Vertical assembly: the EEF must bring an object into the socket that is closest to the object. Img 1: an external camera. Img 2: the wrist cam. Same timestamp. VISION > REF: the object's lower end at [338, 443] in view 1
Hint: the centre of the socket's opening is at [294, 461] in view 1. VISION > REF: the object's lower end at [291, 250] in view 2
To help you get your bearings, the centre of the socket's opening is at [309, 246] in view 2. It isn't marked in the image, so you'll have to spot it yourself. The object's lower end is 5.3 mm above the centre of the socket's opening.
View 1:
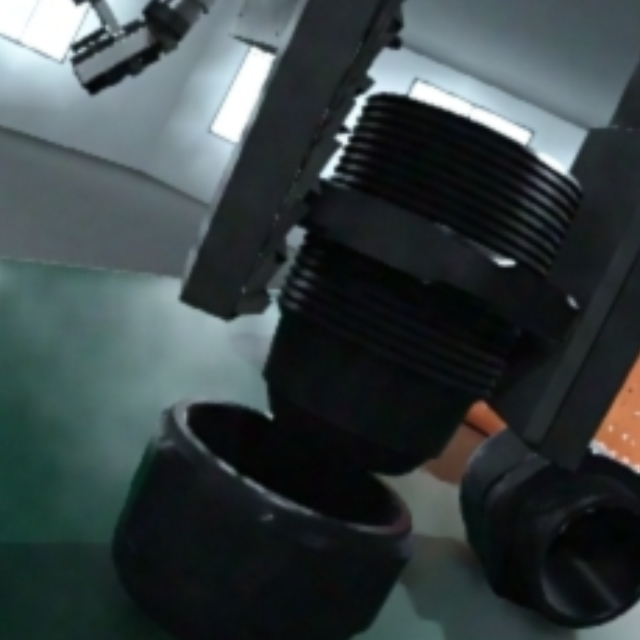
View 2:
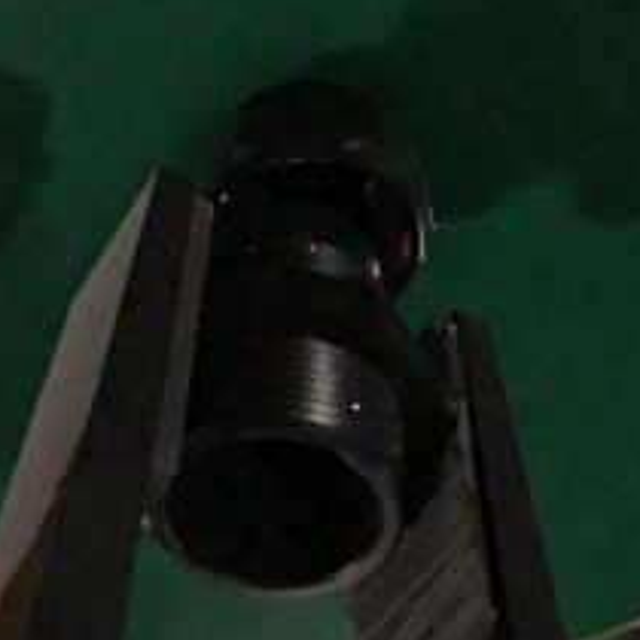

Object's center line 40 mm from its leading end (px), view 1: [459, 180]
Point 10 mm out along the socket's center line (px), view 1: [326, 399]
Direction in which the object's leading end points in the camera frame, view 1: [-0.41, 0.90, 0.14]
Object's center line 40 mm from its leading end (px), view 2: [275, 475]
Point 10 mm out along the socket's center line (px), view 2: [307, 288]
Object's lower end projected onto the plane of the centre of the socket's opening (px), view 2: [293, 229]
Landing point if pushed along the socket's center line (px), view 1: [321, 475]

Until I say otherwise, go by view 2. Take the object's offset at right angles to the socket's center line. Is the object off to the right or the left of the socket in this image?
The left

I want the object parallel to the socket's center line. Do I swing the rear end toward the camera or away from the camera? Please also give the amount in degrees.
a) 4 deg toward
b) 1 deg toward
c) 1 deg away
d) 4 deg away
a

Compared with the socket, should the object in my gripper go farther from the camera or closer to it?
It should go farther from the camera.

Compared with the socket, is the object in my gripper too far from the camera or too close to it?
It's too close to the camera.

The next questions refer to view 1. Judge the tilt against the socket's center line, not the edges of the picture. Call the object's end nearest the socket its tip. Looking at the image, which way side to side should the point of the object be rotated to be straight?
Left

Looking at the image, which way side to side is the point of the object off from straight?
Right

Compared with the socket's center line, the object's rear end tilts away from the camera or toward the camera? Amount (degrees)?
Away, 3 deg

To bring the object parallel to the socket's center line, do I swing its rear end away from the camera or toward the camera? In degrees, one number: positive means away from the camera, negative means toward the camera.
-3
